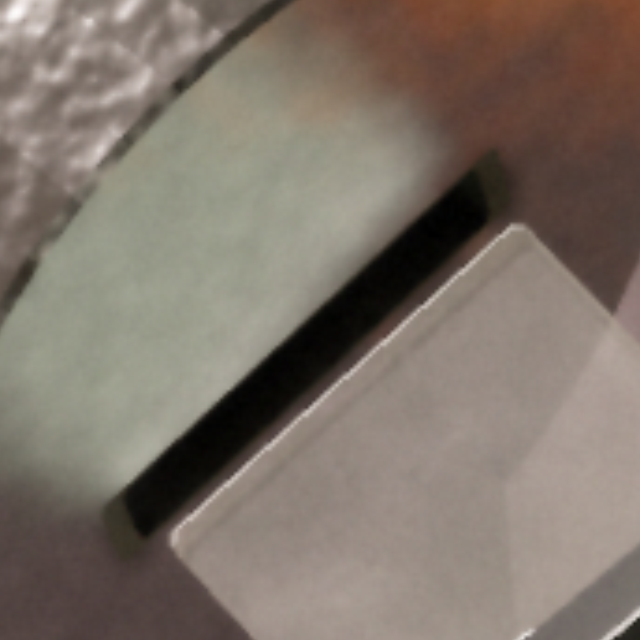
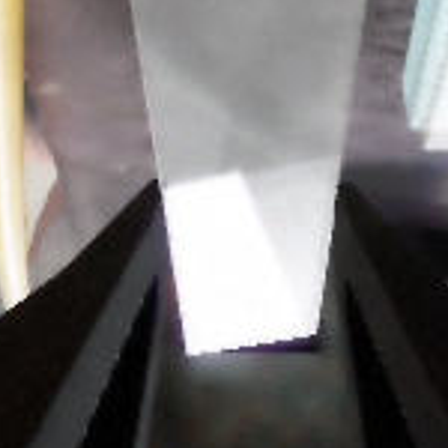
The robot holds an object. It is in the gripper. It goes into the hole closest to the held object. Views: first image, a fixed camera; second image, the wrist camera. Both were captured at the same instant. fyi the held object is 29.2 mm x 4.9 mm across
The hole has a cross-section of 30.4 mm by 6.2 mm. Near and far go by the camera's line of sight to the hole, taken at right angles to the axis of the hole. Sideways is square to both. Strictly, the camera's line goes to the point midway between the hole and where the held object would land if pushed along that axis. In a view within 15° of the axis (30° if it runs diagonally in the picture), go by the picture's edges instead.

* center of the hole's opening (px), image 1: [309, 354]
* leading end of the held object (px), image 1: [347, 387]
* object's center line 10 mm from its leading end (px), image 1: [453, 501]
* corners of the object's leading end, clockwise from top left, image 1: [162, 537], [517, 216], [529, 239], [178, 556]
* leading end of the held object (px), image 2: [250, 333]
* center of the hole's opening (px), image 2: [251, 334]
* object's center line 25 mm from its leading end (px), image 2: [250, 281]
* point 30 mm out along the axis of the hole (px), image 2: [239, 305]
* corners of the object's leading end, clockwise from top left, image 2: [185, 331], [311, 311], [316, 334], [187, 355]
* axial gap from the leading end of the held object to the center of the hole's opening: 4 mm
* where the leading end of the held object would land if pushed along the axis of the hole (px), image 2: [252, 336]
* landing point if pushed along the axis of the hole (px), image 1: [306, 353]

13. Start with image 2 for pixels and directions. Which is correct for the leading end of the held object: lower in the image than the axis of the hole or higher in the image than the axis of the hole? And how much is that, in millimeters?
0 mm

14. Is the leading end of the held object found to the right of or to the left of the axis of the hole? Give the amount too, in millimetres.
0 mm

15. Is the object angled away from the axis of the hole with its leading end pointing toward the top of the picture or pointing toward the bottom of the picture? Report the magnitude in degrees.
11 degrees down

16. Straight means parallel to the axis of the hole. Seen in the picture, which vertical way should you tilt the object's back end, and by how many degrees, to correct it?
Down, 11°

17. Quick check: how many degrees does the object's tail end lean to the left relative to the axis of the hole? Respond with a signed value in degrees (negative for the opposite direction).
-5

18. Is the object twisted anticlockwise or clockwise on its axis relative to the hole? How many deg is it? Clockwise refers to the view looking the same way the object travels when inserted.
10 degrees anticlockwise

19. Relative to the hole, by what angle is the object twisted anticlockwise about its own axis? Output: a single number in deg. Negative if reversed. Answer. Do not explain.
10

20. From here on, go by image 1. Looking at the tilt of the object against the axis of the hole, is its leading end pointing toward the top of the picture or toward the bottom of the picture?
up

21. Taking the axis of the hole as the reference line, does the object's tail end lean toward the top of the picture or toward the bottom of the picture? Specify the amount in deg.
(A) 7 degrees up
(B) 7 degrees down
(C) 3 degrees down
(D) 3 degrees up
B
